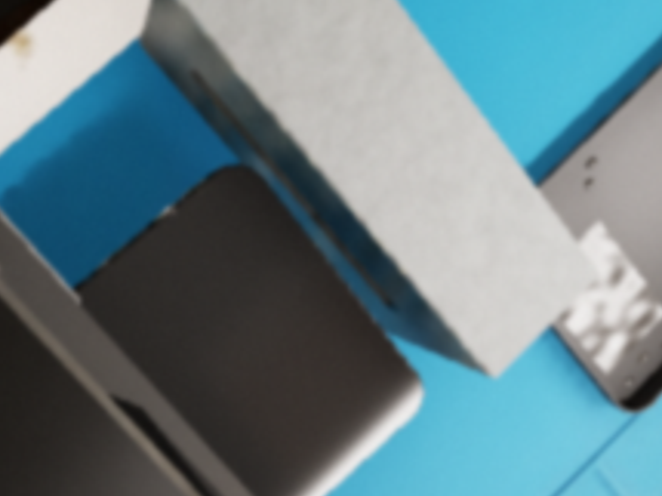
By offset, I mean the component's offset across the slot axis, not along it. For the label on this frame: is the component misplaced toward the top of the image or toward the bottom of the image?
Bottom
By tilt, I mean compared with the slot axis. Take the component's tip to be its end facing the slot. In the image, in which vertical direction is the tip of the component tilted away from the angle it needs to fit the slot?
Down
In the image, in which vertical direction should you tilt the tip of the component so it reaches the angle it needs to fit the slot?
Up
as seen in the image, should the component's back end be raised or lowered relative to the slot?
it should be lowered.
